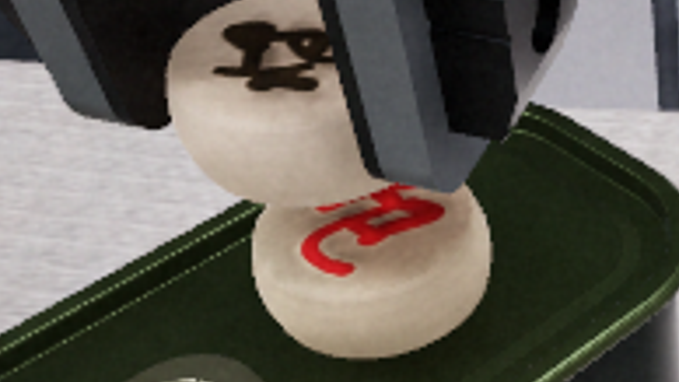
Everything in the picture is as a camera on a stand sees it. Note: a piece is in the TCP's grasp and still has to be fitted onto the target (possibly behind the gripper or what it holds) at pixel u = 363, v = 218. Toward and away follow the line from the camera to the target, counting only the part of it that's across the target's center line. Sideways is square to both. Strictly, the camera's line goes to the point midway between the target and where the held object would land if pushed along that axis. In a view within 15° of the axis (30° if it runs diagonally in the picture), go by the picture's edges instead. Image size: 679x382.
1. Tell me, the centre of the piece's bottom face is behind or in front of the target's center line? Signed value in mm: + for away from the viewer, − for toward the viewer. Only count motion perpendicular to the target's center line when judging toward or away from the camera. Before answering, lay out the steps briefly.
Lower end at [322, 135], target at [363, 218]
Gap along the axis ≈ 12.3 mm
Pushed straight on, it lands at [352, 230]
Its miss has a component of 9.3 px toward the viewer
Scale that way ≈ 6.1 px/mm
Offset = 9.3 / 6.1 = 1.5 mm
Final answer: -1.5
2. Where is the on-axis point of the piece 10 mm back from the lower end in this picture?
[298, 46]
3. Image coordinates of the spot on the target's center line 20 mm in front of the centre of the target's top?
[314, 56]
